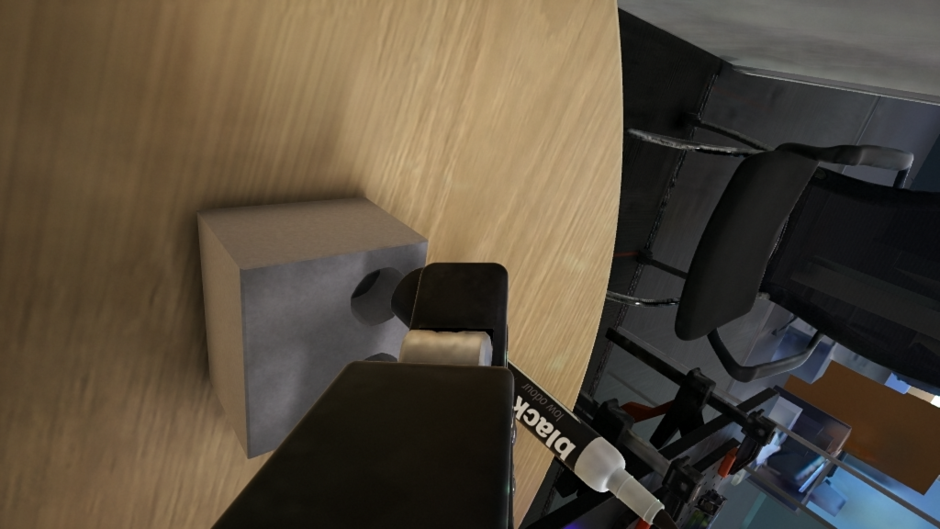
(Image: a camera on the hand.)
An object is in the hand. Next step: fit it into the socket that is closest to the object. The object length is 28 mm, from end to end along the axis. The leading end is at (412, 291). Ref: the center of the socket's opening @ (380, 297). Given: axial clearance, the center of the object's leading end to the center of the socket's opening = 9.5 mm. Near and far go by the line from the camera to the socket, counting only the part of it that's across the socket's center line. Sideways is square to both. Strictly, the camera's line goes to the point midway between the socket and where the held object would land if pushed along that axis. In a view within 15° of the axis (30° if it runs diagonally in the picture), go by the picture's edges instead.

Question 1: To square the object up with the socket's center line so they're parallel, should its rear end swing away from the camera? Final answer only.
no
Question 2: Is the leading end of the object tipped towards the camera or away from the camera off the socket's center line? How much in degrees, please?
11° towards
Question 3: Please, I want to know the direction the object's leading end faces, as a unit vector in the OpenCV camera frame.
[-0.70, -0.49, 0.52]
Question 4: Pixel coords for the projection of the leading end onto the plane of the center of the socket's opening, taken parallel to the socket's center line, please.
(395, 277)
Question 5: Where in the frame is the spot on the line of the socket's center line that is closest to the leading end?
(397, 312)
